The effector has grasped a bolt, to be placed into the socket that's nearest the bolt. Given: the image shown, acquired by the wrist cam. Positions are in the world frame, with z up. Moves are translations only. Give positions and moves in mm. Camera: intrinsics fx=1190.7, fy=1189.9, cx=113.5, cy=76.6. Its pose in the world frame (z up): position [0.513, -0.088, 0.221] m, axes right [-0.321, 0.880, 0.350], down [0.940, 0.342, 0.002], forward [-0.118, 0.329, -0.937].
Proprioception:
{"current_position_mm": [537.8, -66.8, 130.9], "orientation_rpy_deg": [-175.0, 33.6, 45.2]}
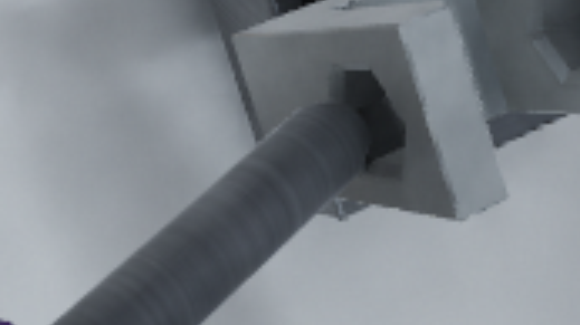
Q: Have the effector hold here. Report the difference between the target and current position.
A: [0.0, 0.0, 0.0]
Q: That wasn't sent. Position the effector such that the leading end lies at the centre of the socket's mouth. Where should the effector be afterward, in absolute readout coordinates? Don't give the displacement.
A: [536.8, -65.2, 131.1]
